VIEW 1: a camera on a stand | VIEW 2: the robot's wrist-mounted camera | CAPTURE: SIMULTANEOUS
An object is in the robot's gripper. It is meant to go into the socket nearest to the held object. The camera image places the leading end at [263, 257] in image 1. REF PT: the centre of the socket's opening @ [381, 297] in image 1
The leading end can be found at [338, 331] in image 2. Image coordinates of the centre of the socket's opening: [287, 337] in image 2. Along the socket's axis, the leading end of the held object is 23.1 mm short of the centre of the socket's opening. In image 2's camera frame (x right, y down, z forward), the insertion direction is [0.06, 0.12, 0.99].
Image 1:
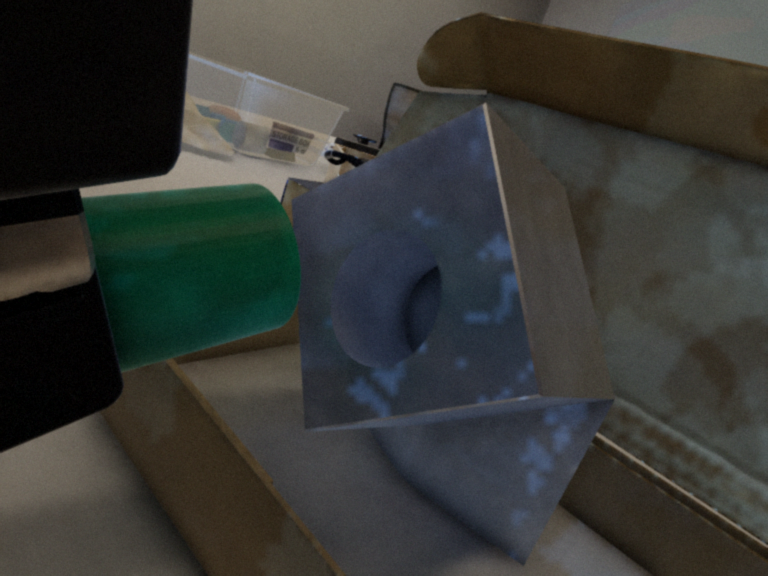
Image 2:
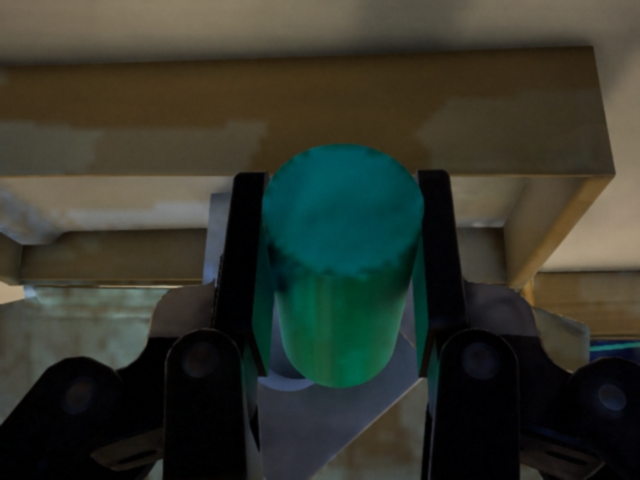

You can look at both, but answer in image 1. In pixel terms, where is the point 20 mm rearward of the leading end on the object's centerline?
[171, 273]

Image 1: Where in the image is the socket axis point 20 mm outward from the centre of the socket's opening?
[323, 281]

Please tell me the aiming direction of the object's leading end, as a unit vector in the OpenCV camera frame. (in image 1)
[0.75, -0.20, 0.63]

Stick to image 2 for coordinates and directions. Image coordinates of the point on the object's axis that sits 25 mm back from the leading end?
[340, 289]

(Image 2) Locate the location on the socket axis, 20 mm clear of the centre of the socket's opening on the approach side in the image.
[279, 340]

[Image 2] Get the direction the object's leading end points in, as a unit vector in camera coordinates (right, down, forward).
[0.01, 0.53, 0.85]

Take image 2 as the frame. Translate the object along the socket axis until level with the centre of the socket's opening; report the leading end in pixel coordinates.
[340, 329]

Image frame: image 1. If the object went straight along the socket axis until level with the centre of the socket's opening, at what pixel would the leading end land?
[333, 277]

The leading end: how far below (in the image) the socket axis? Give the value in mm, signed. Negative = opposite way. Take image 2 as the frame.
-3

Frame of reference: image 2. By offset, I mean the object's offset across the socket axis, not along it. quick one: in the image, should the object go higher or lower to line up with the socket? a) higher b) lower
b

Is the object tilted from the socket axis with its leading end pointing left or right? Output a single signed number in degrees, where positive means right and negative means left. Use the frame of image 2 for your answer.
-2

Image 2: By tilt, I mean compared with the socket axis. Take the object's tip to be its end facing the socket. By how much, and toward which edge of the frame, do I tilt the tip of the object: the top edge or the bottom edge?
25° toward the top edge

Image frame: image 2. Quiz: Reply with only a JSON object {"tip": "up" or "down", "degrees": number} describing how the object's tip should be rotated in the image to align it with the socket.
{"tip": "up", "degrees": 25}

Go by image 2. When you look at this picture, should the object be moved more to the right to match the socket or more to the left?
left

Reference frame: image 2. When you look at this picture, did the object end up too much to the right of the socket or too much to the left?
right
